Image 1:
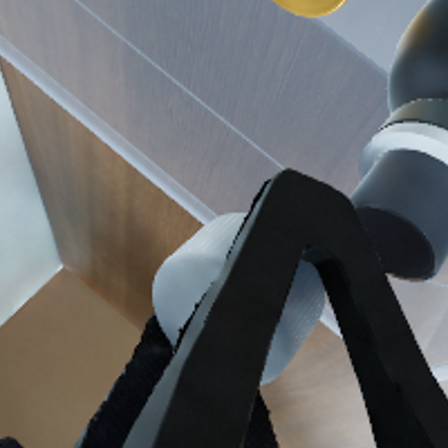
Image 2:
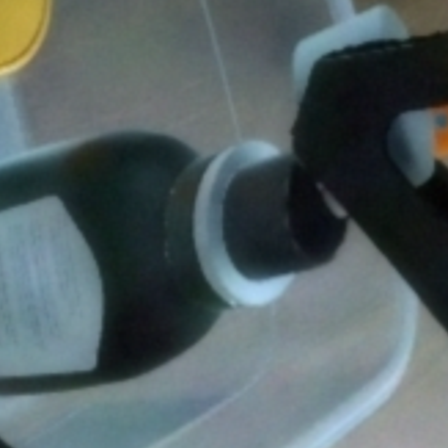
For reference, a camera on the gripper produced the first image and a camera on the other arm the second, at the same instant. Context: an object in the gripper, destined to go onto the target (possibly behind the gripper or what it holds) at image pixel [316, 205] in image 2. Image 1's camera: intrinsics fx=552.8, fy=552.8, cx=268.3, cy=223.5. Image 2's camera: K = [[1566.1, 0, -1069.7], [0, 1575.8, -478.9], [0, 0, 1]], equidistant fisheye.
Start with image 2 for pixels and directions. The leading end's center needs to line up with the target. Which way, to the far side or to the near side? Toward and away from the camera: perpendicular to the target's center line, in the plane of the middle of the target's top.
Far side
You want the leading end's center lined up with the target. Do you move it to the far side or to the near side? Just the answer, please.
Far side
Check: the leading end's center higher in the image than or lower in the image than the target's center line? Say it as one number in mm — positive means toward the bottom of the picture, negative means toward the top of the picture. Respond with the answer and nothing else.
-12.4
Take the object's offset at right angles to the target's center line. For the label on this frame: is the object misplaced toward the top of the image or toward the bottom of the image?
Top
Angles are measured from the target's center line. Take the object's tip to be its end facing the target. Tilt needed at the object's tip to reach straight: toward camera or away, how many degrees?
Away, 22.7°
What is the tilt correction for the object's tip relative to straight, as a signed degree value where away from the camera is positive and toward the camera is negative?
+22.7°
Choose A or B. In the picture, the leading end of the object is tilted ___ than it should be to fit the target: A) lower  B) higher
A
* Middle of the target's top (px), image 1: (386, 241)
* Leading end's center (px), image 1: (257, 278)
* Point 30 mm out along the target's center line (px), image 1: (299, 364)
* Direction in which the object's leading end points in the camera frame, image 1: [0.46, -0.46, 0.76]
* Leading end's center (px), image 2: (324, 128)
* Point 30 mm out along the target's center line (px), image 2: (445, 167)
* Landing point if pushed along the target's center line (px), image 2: (252, 151)
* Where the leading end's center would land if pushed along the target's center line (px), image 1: (304, 221)
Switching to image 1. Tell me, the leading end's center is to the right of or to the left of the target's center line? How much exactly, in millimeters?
Left, 15.8 mm
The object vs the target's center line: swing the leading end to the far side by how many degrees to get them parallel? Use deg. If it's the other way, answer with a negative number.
-23.2
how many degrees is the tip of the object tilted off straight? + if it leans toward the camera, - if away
-23.2°
